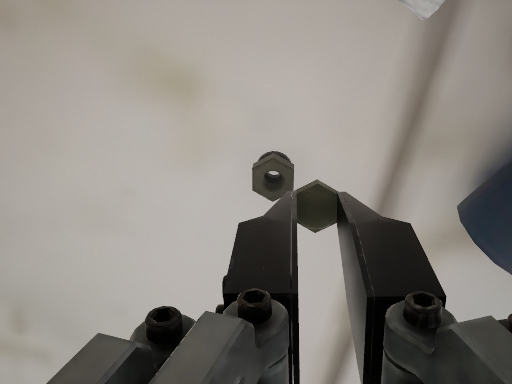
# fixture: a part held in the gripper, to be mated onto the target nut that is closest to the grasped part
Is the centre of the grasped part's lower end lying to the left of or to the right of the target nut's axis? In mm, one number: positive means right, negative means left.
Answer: 14
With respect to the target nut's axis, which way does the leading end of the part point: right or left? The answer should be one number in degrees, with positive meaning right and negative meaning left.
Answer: -1
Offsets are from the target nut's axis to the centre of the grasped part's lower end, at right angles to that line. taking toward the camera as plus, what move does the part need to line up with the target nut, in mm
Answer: -4 mm
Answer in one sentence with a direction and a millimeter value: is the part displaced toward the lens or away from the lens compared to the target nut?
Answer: It is displaced 4 mm toward the lens.
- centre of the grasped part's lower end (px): x=315, y=203
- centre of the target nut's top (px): x=272, y=180
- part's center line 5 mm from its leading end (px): x=316, y=210
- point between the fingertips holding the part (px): x=315, y=198
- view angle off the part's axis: 23°
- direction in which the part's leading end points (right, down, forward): [0.07, -0.36, 0.93]
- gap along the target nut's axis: 24 mm
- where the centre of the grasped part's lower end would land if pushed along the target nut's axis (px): x=314, y=173
